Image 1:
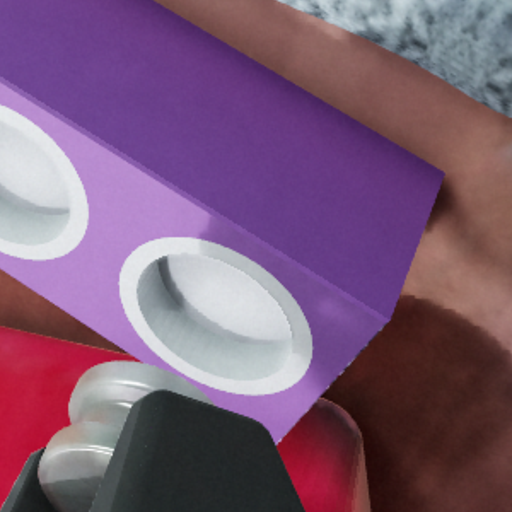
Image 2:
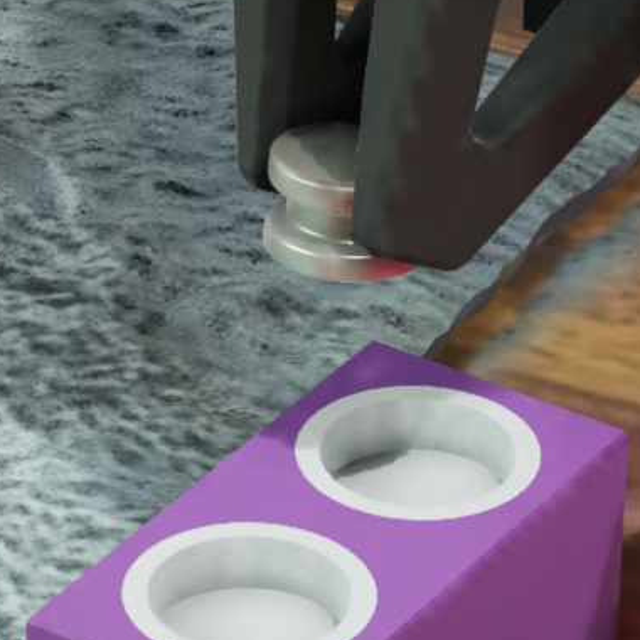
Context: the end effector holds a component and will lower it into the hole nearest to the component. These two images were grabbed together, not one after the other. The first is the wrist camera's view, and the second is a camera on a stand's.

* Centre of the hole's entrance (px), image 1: (212,318)
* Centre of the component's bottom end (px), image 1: (152,414)
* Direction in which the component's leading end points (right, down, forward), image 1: [0.36, -0.57, 0.74]
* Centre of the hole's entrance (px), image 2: (418,451)
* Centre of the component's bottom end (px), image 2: (344,248)
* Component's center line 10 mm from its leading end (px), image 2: (351,160)
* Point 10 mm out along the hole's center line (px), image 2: (420,371)
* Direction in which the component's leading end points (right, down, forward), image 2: [-0.08, 0.89, 0.46]
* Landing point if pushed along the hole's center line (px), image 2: (339,429)
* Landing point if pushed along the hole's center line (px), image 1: (231,273)
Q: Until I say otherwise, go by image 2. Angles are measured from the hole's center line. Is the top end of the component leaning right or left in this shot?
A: Right.
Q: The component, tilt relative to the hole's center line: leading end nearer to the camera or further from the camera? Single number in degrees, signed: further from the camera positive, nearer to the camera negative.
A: -5
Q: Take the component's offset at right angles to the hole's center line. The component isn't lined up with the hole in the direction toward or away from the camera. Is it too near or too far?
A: Too far
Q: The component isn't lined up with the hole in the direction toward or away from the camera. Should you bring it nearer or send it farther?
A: Nearer
